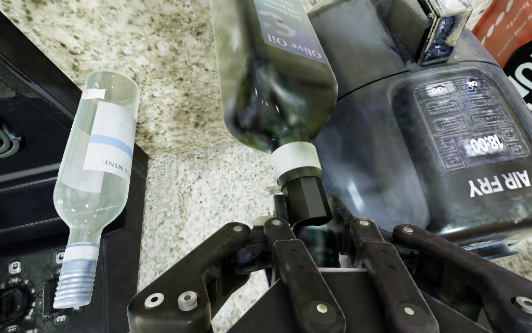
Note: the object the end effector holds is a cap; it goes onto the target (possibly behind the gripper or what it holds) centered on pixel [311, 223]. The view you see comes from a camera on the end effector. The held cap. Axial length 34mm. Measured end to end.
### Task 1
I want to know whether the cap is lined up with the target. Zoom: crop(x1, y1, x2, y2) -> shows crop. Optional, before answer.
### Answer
crop(270, 180, 370, 280)
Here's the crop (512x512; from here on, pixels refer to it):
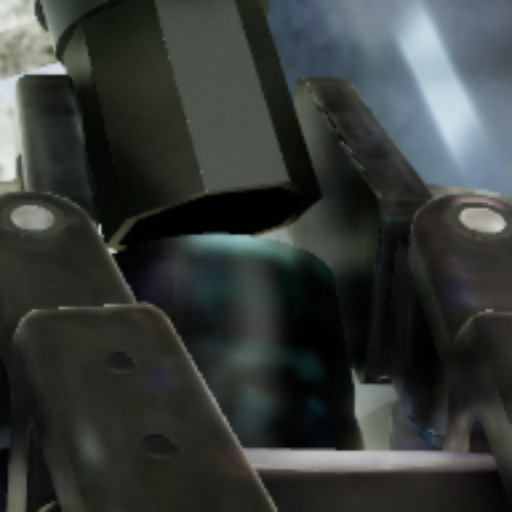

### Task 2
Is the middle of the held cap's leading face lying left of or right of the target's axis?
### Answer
Left

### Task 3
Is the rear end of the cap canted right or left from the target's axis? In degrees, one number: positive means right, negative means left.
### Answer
-8

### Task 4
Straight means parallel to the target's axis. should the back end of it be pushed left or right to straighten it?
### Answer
right

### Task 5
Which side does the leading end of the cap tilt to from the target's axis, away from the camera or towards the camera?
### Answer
Away

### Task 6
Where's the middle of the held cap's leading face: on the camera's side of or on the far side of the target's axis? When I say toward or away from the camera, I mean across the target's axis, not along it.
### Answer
Far side
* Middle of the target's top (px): [211, 222]
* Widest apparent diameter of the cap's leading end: 266 px
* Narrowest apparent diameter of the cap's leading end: 112 px
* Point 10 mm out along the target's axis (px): [234, 308]
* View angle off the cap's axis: 66°
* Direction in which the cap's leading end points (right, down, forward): [0.01, -0.76, 0.65]
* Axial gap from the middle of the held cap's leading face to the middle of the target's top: 6.8 mm
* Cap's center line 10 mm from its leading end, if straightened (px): [223, 381]
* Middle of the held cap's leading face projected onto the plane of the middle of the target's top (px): [186, 238]
